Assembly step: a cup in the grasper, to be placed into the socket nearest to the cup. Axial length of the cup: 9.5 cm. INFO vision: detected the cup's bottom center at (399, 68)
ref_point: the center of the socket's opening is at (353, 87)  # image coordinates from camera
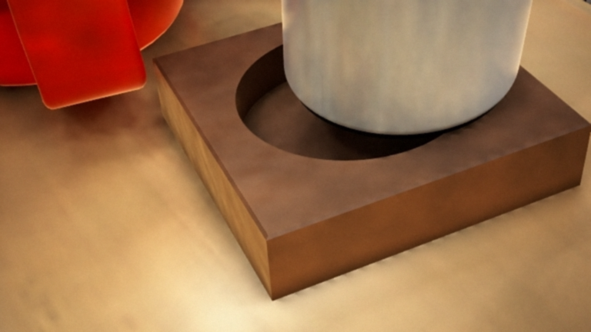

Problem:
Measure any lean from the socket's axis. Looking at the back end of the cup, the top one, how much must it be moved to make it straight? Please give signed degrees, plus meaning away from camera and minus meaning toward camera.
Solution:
+4°

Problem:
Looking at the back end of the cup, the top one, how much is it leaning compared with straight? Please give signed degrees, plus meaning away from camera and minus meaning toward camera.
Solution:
-4°

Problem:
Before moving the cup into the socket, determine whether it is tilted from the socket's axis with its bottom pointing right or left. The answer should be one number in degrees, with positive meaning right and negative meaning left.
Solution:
-1

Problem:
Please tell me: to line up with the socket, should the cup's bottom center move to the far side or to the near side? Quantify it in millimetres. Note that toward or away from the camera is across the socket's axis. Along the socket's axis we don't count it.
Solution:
6.4 mm to the near side

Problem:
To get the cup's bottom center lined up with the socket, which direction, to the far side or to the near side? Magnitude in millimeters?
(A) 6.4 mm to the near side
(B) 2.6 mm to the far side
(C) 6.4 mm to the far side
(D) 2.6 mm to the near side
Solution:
A
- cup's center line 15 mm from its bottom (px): (402, 26)
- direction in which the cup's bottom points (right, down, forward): [0.03, 0.72, 0.69]
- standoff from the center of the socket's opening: 2.7 mm
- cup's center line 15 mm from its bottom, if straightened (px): (401, 25)
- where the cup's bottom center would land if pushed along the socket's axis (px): (399, 75)
